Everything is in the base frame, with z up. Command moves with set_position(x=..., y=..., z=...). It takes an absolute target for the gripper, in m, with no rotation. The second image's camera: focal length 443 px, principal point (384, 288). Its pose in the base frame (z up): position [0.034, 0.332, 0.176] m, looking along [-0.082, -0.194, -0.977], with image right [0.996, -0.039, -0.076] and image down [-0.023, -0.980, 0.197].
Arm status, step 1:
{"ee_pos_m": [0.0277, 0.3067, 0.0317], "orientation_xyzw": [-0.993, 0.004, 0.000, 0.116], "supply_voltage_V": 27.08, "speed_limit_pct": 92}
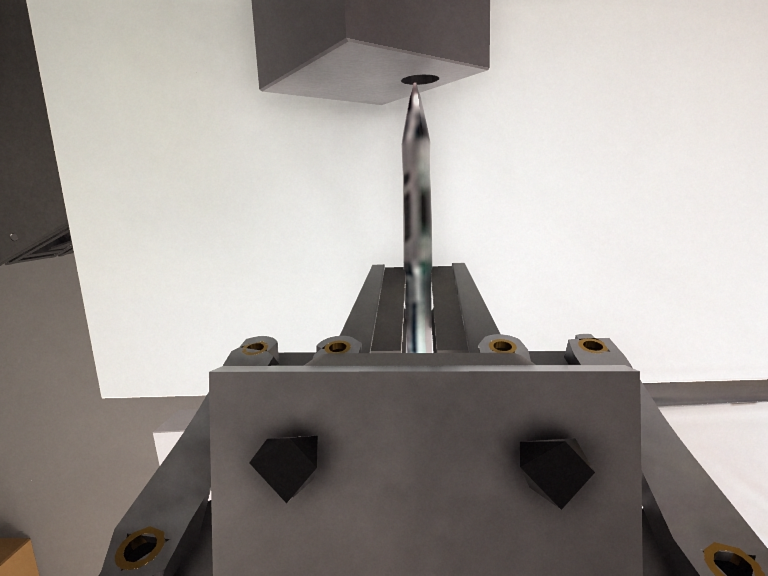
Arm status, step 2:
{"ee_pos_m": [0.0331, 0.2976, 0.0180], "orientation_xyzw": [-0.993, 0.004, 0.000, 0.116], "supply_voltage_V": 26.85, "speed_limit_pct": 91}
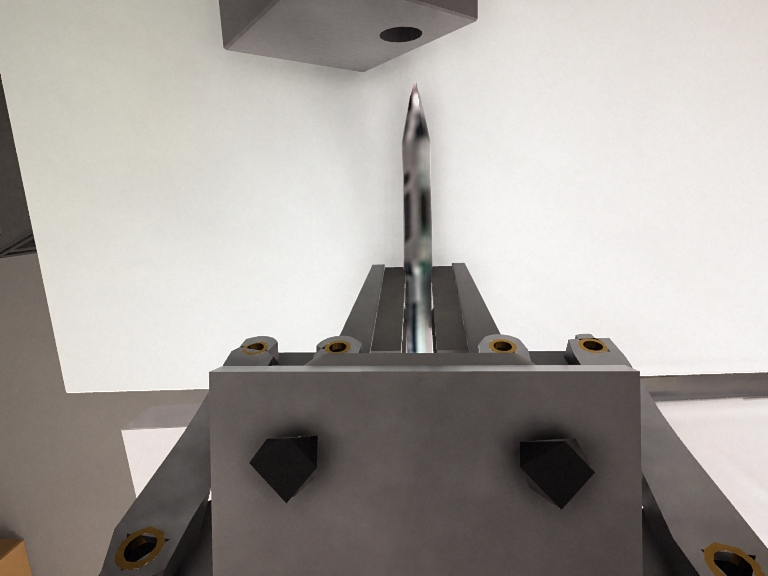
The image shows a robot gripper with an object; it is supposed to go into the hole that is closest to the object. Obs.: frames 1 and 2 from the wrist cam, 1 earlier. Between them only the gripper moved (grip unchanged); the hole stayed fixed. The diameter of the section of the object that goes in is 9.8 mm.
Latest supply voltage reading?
26.85 V
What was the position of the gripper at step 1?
[0.0277, 0.3067, 0.0317]
